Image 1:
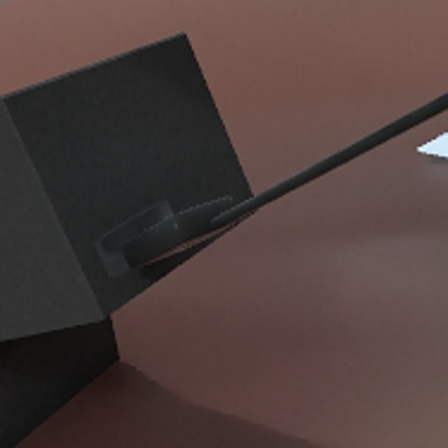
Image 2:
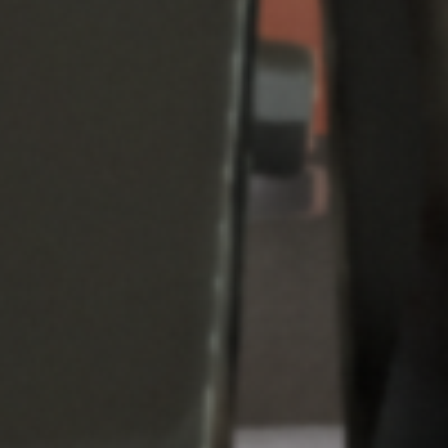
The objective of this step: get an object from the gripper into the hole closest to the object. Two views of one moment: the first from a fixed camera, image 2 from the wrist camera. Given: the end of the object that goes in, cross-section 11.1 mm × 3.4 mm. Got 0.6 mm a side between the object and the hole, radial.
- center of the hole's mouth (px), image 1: [139, 237]
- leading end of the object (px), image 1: [152, 248]
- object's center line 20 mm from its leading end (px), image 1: [264, 186]
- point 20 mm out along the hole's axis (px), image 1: [269, 201]
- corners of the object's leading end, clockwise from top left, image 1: [112, 247], [177, 223], [189, 248], [124, 274]
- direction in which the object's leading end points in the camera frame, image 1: [-0.67, 0.33, 0.66]
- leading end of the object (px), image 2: [231, 158]
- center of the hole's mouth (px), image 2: [226, 192]
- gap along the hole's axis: 2 mm
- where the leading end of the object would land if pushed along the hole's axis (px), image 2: [231, 176]
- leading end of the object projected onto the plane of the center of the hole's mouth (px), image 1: [143, 250]

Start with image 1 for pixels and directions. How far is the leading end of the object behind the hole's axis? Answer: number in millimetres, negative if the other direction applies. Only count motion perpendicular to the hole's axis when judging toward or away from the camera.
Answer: 0

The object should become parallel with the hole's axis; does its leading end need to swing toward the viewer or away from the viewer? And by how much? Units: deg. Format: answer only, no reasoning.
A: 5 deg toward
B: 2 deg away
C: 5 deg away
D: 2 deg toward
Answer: A

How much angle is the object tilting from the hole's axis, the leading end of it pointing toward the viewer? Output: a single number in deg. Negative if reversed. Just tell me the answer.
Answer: -5

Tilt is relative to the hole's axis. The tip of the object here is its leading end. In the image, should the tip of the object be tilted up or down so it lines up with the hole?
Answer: up

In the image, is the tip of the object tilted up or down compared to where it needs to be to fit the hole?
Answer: down

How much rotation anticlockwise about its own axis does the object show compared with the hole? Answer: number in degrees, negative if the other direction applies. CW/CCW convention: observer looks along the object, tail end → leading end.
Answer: -9

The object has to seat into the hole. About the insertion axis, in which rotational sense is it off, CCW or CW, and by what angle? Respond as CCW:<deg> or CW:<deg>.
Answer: CW:9
